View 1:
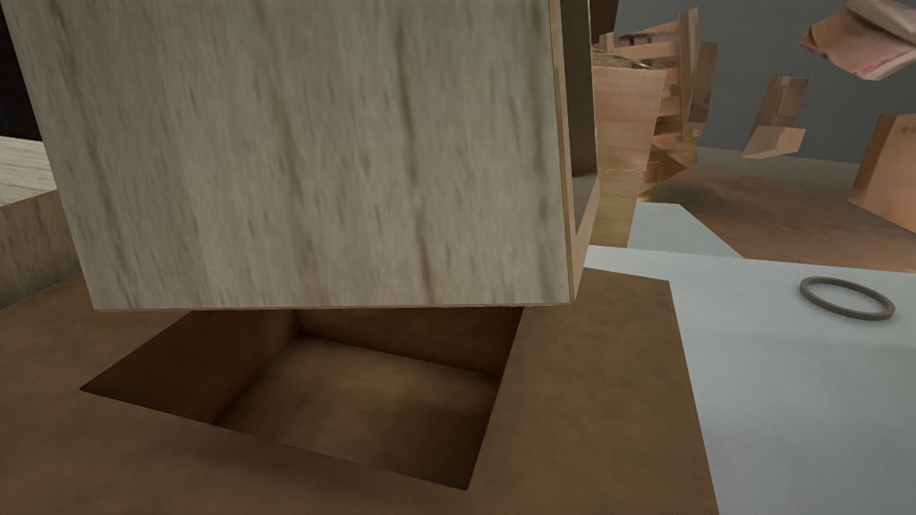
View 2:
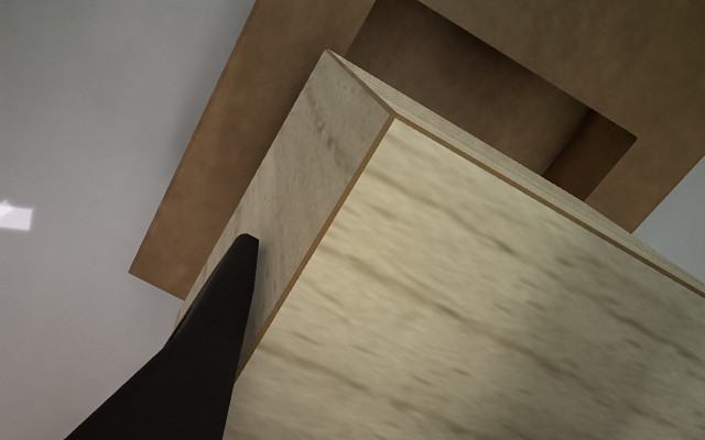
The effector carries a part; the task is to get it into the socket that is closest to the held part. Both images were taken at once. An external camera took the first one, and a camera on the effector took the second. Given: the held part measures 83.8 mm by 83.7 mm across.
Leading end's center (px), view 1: (400, 243)
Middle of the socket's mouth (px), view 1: (350, 325)
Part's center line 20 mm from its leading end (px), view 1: (387, 154)
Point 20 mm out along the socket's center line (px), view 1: (348, 258)
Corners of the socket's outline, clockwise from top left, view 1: (76, 389), (292, 241), (531, 282), (467, 491)
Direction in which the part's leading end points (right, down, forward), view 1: [0.12, 0.96, 0.24]
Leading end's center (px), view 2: (380, 257)
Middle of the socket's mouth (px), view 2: (433, 180)
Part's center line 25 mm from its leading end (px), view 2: (398, 298)
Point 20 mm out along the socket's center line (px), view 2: (435, 209)
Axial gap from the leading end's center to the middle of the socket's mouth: 0.0299 m
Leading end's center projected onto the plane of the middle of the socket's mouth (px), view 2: (384, 209)
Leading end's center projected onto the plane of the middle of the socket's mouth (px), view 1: (399, 353)
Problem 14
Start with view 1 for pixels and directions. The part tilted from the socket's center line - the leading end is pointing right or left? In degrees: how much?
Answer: 8.5° right
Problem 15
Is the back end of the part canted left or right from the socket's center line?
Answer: Left
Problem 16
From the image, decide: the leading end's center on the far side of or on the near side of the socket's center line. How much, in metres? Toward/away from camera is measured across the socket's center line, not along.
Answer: 0.0139 m to the near side
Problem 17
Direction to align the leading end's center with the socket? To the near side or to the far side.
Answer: Far side
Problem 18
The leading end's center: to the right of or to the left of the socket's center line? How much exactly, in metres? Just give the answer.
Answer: 0.0124 m right
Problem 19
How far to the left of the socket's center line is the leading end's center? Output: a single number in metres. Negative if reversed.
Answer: -0.0124
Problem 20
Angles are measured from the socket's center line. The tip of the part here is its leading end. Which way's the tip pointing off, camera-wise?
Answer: Toward the camera.
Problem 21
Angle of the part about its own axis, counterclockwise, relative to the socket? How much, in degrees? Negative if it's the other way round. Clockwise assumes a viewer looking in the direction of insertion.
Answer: -1.4
